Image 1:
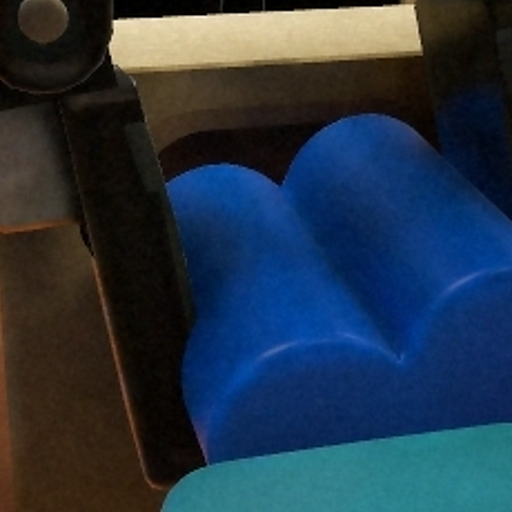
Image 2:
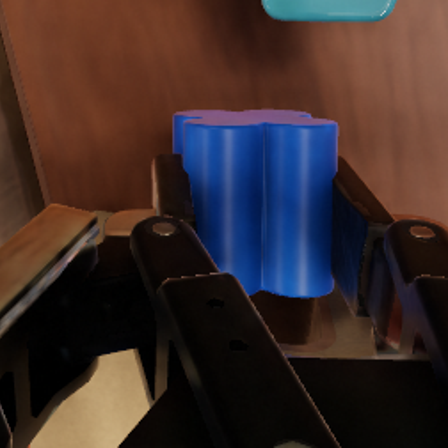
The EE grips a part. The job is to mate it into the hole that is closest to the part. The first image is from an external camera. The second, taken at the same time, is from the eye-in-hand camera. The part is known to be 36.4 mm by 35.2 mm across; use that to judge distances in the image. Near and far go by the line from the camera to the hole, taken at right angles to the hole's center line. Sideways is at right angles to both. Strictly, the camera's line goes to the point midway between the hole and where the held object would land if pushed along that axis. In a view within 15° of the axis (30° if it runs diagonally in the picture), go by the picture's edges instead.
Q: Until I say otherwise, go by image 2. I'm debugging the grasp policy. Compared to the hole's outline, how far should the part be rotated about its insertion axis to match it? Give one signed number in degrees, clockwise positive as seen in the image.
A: 14°

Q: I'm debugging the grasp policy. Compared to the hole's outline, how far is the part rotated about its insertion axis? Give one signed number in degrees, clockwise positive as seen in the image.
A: -14°

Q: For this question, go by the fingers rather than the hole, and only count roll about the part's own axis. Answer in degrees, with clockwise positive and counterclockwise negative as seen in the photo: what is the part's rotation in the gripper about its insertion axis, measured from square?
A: -5°

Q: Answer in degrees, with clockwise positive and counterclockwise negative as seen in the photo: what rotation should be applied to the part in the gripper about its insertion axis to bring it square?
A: +5°

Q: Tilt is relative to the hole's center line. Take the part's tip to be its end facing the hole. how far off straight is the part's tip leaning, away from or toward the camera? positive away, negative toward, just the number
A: -8°

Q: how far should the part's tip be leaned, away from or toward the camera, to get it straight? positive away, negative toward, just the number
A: +8°

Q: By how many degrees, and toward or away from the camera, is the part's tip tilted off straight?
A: 8 degrees, toward the camera.

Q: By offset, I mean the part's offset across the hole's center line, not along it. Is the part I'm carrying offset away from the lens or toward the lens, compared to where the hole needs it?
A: It's offset toward the lens.

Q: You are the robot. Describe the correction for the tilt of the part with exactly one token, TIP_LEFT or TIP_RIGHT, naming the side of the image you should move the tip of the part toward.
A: TIP_LEFT

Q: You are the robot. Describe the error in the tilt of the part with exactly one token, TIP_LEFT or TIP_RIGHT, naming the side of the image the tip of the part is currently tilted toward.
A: TIP_RIGHT

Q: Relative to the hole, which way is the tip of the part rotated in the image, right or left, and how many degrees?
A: Right, 5 degrees
